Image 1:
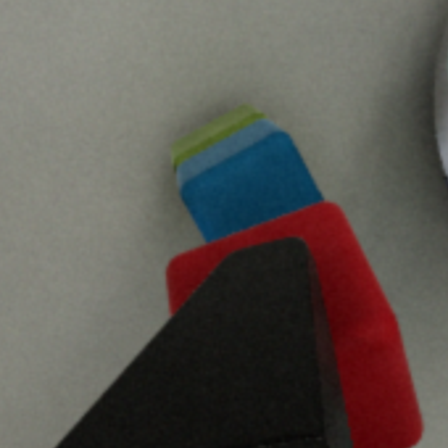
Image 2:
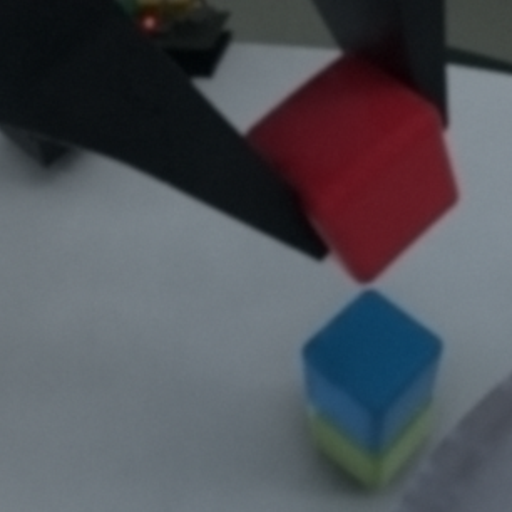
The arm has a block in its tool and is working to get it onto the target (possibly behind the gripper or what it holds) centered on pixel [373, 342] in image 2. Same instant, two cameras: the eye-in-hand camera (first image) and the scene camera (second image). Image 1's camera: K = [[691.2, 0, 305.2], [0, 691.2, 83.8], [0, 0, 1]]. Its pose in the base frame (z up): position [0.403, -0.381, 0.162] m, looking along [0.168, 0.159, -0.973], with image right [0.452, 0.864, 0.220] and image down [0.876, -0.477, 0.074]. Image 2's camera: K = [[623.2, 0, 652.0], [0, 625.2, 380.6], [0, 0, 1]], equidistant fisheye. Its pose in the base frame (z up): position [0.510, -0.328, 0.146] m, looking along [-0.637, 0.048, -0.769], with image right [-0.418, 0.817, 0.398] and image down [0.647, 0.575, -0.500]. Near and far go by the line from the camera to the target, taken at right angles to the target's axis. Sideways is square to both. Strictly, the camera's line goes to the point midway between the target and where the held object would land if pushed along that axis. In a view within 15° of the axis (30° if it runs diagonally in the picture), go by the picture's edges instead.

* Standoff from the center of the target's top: 38.2 mm
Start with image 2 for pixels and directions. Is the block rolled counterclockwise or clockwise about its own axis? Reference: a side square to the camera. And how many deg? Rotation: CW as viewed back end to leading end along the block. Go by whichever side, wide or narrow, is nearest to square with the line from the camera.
17 degrees counterclockwise
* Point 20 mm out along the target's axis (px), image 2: (377, 288)
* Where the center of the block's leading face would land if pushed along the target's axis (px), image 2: (365, 326)
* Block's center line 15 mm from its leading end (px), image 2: (350, 160)
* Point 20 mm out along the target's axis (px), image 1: (280, 241)
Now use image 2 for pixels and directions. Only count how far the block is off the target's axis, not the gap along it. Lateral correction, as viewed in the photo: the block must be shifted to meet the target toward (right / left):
Right
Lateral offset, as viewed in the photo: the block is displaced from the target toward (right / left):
Left
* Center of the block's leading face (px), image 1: (270, 280)
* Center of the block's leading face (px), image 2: (374, 208)
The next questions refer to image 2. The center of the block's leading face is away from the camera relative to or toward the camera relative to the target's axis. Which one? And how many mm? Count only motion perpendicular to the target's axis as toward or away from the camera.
4.5 mm away
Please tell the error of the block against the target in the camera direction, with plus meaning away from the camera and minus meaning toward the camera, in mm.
+4.5 mm
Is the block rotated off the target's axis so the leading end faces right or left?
Right
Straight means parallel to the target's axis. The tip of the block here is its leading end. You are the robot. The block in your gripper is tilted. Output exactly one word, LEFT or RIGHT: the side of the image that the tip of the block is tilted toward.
RIGHT
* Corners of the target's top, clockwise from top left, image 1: (179, 191), (286, 131), (340, 234), (238, 295)
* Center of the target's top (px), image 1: (262, 213)
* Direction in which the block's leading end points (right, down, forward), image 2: [-0.11, 0.30, 0.95]
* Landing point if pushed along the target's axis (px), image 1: (238, 215)
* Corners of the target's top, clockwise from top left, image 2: (298, 346), (370, 282), (446, 339), (377, 410)
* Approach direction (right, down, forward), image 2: [-0.40, 0.50, 0.77]
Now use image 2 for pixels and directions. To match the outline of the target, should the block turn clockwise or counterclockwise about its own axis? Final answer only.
Counterclockwise
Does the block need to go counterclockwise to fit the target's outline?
Yes
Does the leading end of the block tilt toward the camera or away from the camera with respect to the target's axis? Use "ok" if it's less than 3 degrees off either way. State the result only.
Away
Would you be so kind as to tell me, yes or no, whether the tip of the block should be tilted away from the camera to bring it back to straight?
No
